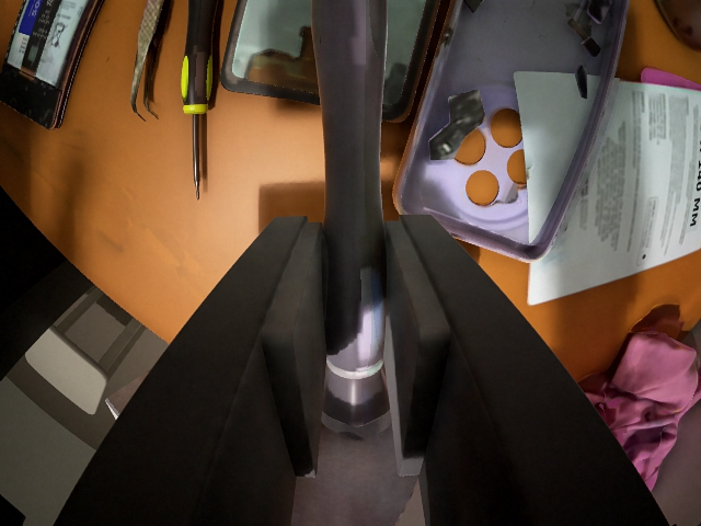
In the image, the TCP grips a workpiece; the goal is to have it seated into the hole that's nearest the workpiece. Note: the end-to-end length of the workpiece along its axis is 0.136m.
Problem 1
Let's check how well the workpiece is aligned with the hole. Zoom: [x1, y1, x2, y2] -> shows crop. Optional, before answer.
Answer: [160, 176, 510, 526]
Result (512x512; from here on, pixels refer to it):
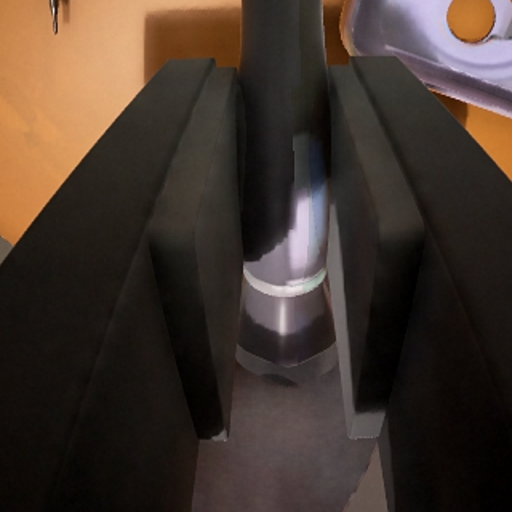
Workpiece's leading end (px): (286, 331)
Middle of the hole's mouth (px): (286, 341)
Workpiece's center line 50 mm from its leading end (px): (282, 40)
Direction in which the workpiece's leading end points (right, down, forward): [0.02, 0.91, 0.41]
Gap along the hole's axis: 4 mm
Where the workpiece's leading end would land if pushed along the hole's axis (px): (283, 342)
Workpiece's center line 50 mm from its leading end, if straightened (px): (335, 48)
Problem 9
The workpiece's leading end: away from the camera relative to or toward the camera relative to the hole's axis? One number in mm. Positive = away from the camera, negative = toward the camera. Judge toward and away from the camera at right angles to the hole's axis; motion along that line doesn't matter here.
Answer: -1
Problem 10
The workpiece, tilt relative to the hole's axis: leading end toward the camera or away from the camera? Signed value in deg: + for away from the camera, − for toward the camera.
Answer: -1
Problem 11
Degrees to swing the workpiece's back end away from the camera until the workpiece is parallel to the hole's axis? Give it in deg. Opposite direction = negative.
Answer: -1
